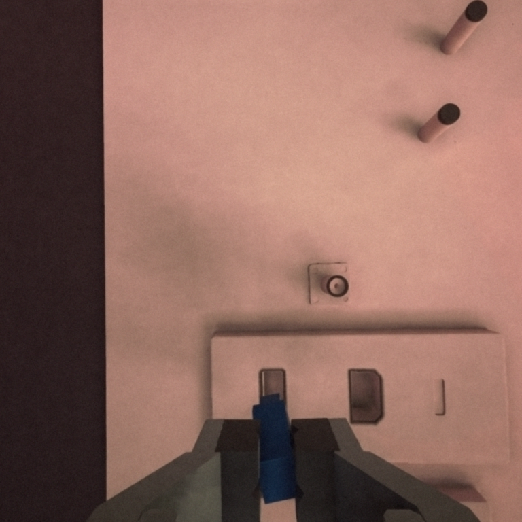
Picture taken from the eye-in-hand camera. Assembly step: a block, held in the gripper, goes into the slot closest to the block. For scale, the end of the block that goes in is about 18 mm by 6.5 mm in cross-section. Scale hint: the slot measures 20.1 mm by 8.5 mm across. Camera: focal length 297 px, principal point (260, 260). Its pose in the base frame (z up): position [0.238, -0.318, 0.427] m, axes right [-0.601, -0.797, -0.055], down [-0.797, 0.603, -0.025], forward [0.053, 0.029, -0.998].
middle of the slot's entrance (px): (273, 396)
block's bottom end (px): (276, 422)
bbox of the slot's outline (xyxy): [262, 371, 284, 421]
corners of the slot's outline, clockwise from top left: (262, 371), (283, 371), (284, 421), (263, 421)
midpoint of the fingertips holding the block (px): (276, 442)
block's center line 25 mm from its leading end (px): (278, 476)
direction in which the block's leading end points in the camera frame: [0.03, 0.04, 1.00]
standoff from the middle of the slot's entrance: 26 mm
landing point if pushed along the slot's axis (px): (276, 388)
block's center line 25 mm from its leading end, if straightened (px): (276, 477)

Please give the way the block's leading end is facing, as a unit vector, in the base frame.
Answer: [0.00, 0.03, -1.00]

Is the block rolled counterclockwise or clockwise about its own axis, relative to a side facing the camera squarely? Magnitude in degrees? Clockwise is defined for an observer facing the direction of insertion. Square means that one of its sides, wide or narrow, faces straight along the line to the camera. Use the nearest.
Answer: counterclockwise, 12°

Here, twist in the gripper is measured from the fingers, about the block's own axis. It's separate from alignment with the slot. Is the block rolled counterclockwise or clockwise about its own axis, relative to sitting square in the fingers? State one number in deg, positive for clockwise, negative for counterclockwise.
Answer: -13

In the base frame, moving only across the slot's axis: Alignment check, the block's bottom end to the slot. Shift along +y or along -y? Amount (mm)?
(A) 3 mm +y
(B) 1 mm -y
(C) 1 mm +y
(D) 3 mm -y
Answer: A

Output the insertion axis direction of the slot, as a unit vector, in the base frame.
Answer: [0.00, 0.00, -1.00]

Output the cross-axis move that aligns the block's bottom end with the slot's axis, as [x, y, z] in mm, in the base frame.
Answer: [-1.7, 3.0, 0.0]

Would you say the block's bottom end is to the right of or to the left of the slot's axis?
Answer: right

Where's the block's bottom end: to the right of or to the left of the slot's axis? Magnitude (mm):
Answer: right, 1 mm

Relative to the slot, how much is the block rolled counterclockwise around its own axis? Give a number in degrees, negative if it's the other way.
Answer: 13

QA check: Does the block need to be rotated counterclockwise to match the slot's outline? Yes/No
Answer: No

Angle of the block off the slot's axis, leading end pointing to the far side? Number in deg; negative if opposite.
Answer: 1

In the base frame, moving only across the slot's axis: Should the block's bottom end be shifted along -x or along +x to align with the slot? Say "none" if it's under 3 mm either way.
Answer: none

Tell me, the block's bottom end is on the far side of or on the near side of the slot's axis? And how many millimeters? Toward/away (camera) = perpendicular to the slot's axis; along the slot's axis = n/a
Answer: near side, 3 mm

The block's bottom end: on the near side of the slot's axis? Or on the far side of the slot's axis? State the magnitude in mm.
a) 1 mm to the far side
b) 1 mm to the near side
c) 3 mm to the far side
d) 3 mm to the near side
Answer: d
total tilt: 2°
